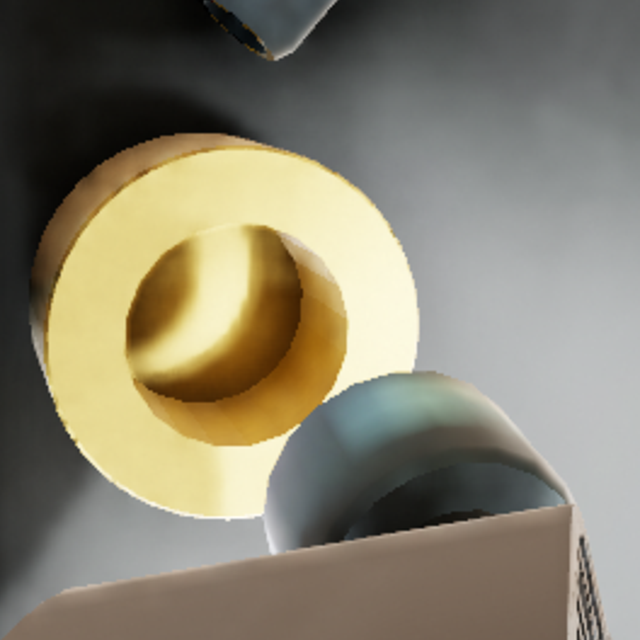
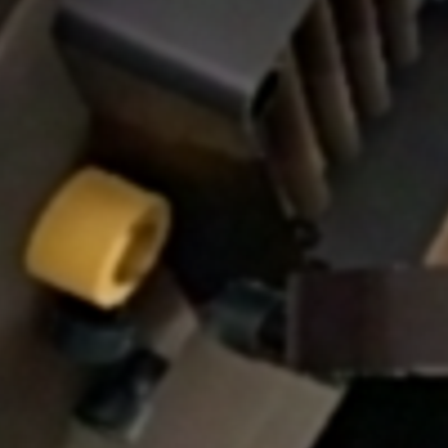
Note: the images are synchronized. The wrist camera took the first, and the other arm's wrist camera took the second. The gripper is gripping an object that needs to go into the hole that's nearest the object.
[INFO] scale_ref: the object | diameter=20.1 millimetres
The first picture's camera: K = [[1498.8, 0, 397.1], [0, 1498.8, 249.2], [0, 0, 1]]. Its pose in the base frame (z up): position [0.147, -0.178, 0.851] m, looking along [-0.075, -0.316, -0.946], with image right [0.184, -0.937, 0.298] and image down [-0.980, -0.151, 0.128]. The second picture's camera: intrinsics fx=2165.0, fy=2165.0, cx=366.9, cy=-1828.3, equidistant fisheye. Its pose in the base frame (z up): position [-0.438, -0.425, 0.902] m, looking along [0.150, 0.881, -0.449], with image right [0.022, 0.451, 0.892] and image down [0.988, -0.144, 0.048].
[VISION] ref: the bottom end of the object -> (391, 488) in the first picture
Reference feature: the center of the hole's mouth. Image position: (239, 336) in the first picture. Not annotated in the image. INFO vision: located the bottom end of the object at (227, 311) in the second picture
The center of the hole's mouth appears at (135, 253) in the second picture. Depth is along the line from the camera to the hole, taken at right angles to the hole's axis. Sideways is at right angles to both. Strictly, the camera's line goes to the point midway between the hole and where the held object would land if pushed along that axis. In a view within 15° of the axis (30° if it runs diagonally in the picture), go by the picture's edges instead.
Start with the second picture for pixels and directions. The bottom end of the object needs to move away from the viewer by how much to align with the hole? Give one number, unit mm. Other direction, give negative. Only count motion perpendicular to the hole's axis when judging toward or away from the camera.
7.2
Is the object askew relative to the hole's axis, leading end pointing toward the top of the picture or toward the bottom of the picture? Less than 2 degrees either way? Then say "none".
none
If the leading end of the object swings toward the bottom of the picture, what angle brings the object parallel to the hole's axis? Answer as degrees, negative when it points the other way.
-1
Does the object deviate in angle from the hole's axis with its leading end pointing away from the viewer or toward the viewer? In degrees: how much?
12 degrees away
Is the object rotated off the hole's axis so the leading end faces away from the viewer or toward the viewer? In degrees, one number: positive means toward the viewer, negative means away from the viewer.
-12
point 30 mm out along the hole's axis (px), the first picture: (319, 409)
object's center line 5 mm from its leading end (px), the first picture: (412, 521)
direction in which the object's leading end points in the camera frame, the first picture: [-0.31, -0.33, 0.89]
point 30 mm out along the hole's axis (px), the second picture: (240, 300)
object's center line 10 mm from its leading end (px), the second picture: (261, 325)
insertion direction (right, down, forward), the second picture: [-0.89, -0.05, 0.45]
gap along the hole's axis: 30.4 mm
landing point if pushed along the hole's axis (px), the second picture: (119, 263)
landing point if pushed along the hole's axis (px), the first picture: (297, 399)
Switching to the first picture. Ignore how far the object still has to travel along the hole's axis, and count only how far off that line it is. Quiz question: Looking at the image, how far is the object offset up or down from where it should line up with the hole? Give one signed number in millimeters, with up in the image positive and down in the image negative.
-6.4 mm
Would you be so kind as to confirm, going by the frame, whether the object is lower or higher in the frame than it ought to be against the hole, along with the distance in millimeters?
Lower, 6.4 mm
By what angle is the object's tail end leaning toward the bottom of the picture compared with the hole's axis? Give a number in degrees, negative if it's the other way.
12
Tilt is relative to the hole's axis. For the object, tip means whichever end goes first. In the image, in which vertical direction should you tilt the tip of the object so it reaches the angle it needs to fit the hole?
Down
